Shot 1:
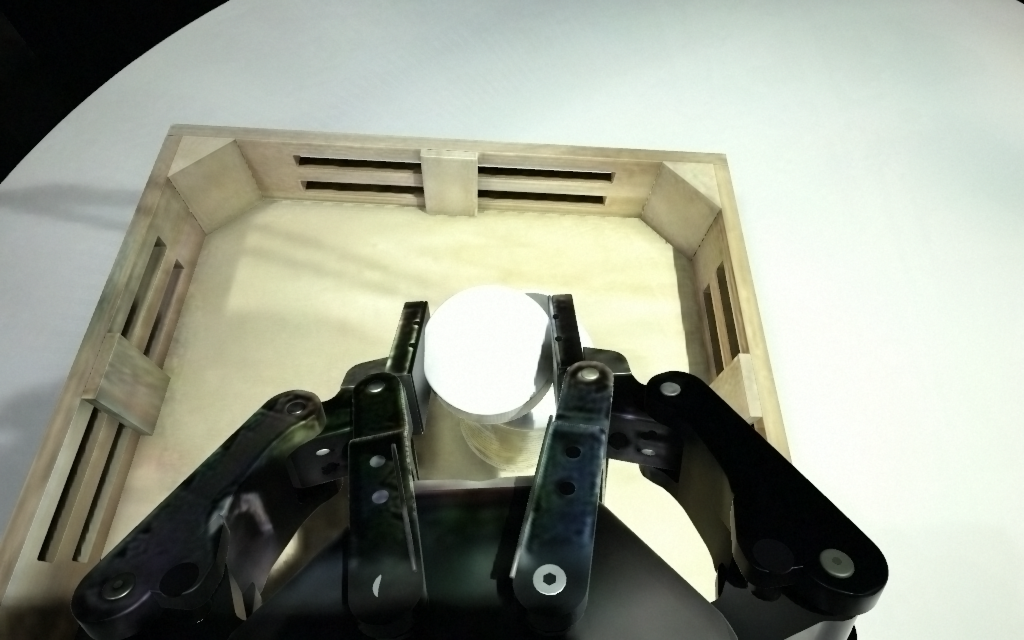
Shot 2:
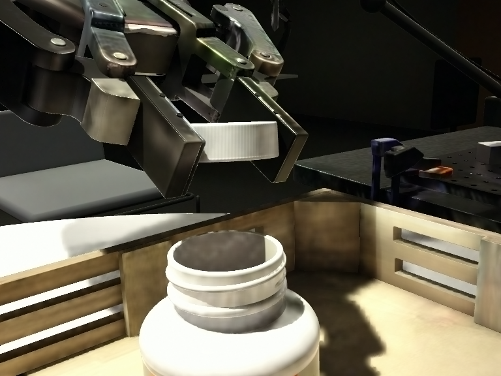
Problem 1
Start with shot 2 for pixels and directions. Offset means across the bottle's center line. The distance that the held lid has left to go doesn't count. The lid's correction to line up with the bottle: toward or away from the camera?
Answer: Toward
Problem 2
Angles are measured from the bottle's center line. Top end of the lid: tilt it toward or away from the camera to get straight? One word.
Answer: toward
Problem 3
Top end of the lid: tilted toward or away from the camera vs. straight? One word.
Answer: away
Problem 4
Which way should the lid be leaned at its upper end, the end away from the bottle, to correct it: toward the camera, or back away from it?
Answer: Toward the camera
